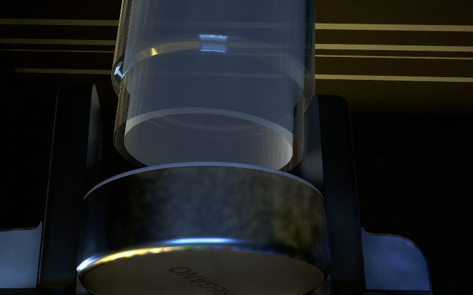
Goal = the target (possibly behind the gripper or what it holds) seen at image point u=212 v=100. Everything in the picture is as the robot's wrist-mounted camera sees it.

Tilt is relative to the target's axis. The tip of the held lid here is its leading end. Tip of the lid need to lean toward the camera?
Yes
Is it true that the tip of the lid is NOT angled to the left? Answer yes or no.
no
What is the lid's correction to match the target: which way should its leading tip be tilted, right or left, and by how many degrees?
Right, 4 degrees
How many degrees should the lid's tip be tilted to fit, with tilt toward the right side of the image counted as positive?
4°
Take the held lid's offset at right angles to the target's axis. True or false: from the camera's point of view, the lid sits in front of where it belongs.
True
